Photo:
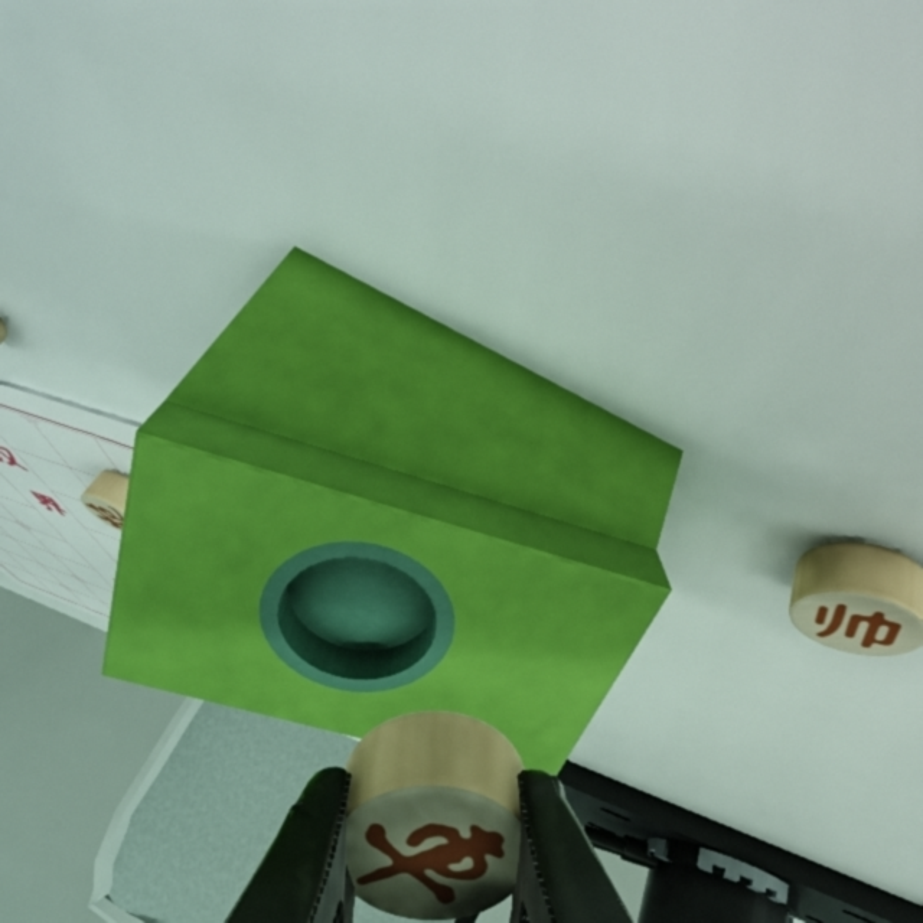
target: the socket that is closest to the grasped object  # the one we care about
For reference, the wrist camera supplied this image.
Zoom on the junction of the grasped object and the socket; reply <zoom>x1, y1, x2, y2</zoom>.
<zoom>70, 363, 630, 923</zoom>
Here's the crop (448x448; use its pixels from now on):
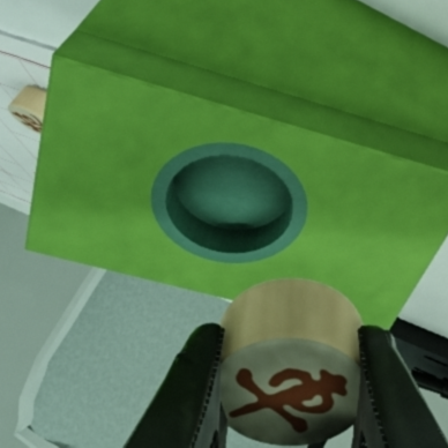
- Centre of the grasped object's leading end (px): (291, 329)
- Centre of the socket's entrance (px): (229, 206)
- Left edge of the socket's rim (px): (165, 199)
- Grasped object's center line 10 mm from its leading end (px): (289, 381)
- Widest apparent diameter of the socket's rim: 128 px
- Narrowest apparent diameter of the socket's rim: 97 px
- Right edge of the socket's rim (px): (292, 214)
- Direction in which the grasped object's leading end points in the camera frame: [0.00, -0.42, 0.91]
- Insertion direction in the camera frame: [0.01, -0.48, 0.88]
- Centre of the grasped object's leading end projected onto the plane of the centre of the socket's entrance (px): (297, 215)
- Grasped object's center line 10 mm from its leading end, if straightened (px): (289, 384)

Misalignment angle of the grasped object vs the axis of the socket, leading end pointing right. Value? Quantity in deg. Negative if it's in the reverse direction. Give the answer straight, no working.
0

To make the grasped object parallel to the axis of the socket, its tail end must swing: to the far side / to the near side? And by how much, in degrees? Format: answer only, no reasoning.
Far side, 4°

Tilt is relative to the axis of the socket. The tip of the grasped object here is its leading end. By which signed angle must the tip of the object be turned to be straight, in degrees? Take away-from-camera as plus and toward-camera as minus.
-4°

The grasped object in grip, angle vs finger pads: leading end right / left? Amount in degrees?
Right, 1°
